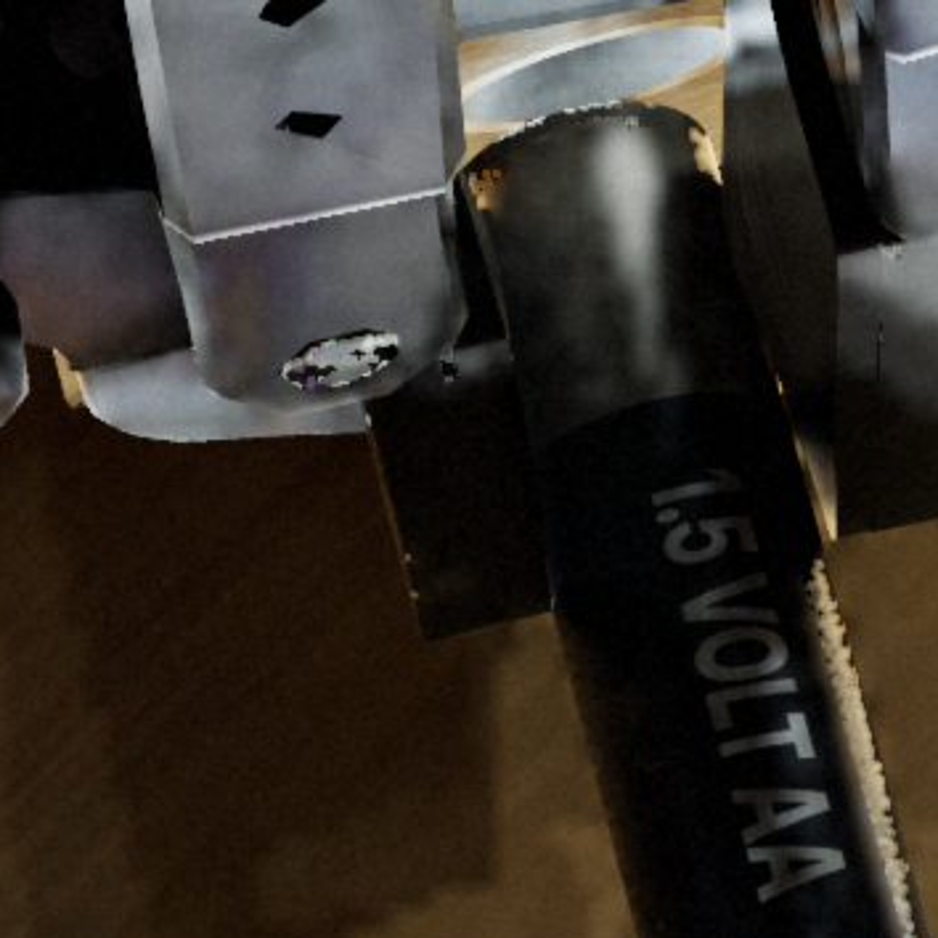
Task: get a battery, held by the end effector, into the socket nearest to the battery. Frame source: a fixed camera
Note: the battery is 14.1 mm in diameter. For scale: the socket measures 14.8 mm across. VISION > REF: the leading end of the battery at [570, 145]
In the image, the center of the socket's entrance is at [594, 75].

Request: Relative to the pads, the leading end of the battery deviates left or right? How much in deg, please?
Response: 0.1 degrees left

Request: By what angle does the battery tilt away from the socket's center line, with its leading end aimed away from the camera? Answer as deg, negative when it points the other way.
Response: 14.9

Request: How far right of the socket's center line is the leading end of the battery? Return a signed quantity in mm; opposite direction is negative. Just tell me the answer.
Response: -2.1
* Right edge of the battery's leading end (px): [696, 109]
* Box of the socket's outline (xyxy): [457, 25, 730, 123]
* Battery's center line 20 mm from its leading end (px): [662, 485]
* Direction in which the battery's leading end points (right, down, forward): [-0.22, -0.91, 0.34]
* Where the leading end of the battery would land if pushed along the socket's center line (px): [555, 88]
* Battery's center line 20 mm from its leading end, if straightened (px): [669, 510]
